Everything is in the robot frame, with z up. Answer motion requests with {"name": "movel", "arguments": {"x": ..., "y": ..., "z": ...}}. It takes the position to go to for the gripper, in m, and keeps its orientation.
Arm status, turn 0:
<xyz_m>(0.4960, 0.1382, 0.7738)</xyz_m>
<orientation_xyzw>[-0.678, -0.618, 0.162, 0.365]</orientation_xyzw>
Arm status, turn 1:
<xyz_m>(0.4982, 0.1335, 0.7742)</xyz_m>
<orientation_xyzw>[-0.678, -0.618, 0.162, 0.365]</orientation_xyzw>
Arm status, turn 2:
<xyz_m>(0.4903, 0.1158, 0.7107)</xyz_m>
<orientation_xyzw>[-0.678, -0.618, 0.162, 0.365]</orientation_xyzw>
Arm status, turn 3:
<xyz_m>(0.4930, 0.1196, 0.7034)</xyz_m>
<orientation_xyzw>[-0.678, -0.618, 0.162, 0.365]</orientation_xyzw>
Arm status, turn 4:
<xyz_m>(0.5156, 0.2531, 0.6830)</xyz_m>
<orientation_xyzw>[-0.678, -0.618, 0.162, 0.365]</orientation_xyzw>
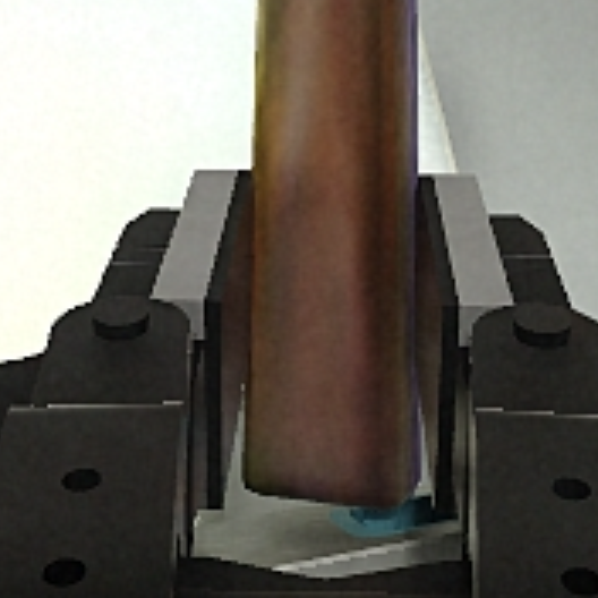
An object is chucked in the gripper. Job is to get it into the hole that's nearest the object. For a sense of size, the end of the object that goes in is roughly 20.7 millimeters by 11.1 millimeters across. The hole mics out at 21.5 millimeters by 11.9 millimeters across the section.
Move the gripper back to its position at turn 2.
{"name": "movel", "arguments": {"x": 0.4903, "y": 0.1158, "z": 0.7107}}
